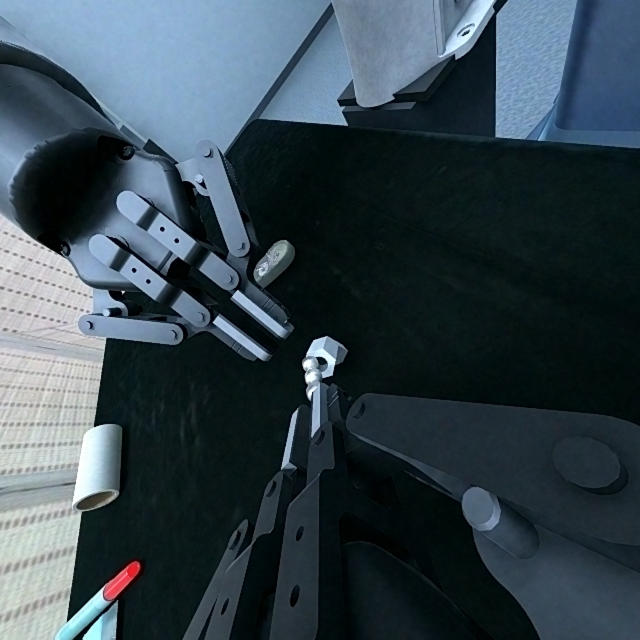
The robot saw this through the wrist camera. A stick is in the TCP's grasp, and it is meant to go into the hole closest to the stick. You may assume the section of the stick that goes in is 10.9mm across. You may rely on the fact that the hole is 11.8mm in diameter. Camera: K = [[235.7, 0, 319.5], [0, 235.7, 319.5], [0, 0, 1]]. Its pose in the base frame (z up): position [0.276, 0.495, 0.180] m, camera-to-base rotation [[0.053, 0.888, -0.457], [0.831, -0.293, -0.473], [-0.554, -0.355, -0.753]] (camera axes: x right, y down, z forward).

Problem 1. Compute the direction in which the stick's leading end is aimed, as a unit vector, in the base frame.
[-0.74, -0.47, -0.48]
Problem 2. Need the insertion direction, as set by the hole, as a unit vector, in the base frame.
[-0.61, -0.30, -0.73]
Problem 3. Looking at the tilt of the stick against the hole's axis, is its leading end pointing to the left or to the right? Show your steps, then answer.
Leading end at (309, 362)
20 mm back along its center line: (314, 379)
If it were straight, that would be at (304, 374)
The difference has a component of 10.5 px to the right
At about 1.63 px/mm, that's 10.5 / 1.63 = 6.4 mm
Its rear end leans asin(6.4 / 20) = 19° that way, so its leading end points to the left
So: Left
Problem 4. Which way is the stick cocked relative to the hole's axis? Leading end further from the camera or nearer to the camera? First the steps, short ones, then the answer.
Leading end at (309, 362)
20 mm back along its center line: (314, 379)
If it were straight, that would be at (304, 374)
The difference has a component of 1.5 px further from the camera
At about 1.49 px/mm, that's 1.5 / 1.49 = 1.0 mm
Its rear end leans asin(1.0 / 20) = 3° that way, so its leading end points nearer to the camera
So: Nearer
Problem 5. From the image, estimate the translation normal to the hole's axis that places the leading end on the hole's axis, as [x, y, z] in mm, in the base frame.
[2.4, 5.0, -4.1]
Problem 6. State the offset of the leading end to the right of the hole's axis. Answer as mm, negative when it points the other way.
-6.9
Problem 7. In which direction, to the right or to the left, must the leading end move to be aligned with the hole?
Right
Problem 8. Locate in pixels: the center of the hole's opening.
(319, 364)
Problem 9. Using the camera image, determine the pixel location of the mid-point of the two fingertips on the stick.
(322, 416)
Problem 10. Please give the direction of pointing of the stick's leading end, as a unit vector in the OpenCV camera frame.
[-0.17, -0.35, 0.92]
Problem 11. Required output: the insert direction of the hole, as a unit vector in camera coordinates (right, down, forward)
[0.12, -0.20, 0.97]
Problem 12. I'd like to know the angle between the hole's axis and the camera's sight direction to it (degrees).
23°
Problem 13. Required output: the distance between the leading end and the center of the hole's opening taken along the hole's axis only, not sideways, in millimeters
2.0 mm
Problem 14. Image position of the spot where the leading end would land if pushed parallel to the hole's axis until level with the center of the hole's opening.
(310, 361)
